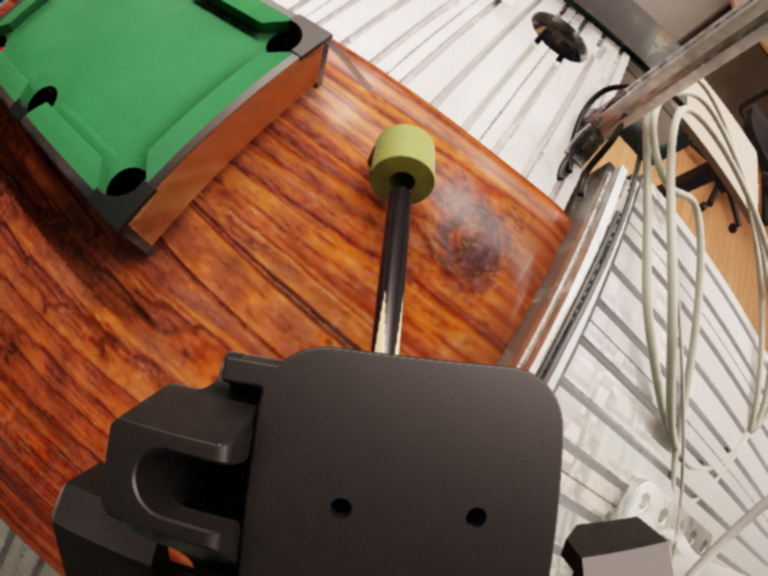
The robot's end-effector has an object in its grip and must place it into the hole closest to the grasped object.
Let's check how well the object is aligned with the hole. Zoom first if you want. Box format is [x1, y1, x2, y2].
[340, 150, 450, 260]
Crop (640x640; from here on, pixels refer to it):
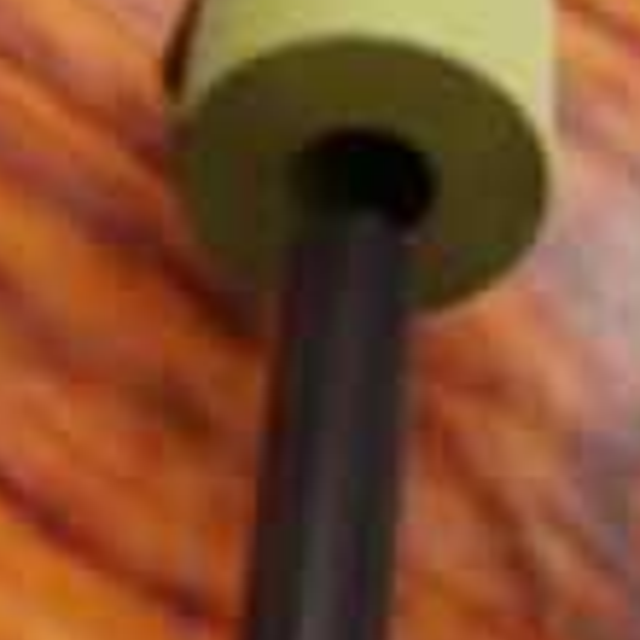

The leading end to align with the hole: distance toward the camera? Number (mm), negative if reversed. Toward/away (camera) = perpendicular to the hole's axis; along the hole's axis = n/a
+2.9

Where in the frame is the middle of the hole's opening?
(361, 185)

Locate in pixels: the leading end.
(350, 246)

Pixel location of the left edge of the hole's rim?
(285, 179)

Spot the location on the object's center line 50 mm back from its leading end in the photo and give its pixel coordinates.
(323, 531)

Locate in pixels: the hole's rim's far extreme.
(356, 241)

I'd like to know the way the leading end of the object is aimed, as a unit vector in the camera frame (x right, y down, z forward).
[0.09, -0.81, 0.58]

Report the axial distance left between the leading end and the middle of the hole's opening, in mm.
8.9 mm

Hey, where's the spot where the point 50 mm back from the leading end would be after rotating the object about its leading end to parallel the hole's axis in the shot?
(325, 537)
